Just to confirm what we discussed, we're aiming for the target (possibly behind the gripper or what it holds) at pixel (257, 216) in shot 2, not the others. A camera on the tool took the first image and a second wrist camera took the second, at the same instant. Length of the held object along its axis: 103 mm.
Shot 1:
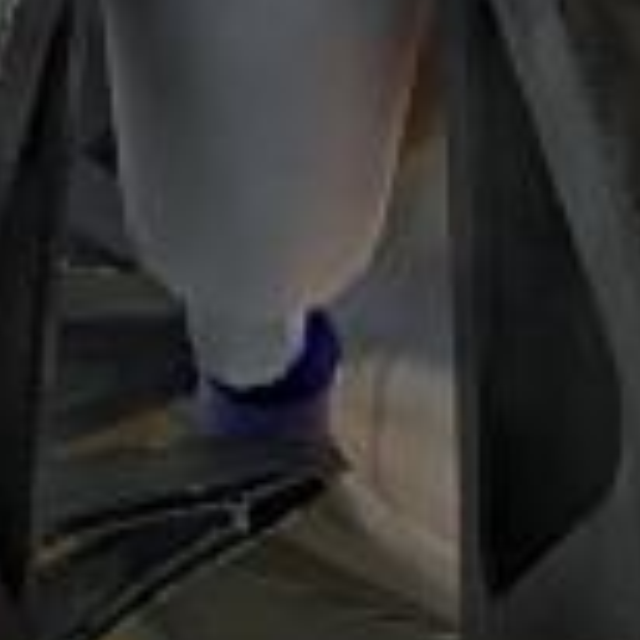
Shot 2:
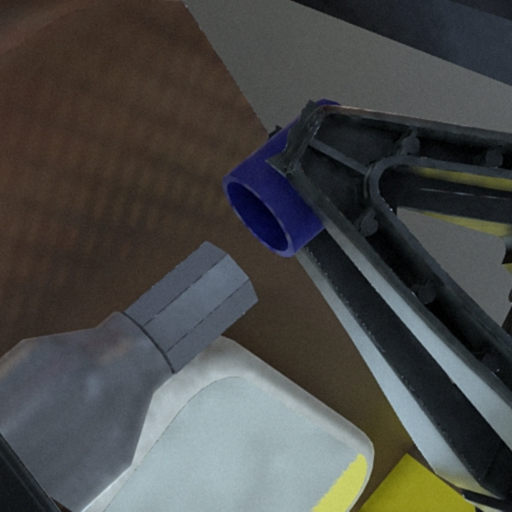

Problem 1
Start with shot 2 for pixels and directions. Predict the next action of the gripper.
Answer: Swing the held object's rear end 4° away from the camera, pivoting on its leading end. Shift the held object 4 mm up in the image and 3 mm away from the camera. Then guide it straight in.
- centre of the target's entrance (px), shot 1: (270, 349)
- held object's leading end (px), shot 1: (245, 335)
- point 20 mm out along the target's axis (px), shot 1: (277, 268)
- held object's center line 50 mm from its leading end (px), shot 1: (254, 106)
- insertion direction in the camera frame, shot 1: [-0.03, 0.60, 0.80]
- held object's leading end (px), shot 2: (228, 273)
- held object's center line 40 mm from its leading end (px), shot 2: (42, 436)
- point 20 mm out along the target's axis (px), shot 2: (169, 289)
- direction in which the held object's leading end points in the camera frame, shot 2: [0.74, -0.61, 0.28]
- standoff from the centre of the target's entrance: 11 mm
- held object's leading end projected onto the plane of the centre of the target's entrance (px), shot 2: (278, 231)
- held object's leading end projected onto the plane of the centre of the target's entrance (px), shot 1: (243, 378)
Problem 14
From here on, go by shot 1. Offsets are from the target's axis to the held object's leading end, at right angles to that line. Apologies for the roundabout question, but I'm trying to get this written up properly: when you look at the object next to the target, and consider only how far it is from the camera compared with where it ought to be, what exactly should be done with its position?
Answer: Move it farther from the camera
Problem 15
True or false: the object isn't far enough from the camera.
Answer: True
